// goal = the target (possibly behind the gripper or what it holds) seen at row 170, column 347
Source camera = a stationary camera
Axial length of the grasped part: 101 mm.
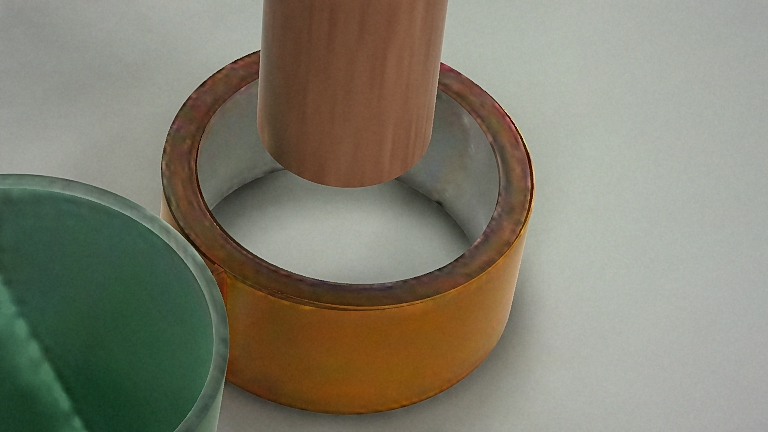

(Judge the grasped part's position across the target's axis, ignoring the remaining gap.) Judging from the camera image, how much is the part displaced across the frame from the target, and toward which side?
2.0 mm toward the left

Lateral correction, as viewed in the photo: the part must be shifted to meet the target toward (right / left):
Right

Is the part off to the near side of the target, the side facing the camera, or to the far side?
near

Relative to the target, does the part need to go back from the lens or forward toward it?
Back from the lens, 5.0 mm.

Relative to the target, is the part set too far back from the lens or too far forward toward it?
Too far forward toward the lens, 5.0 mm.
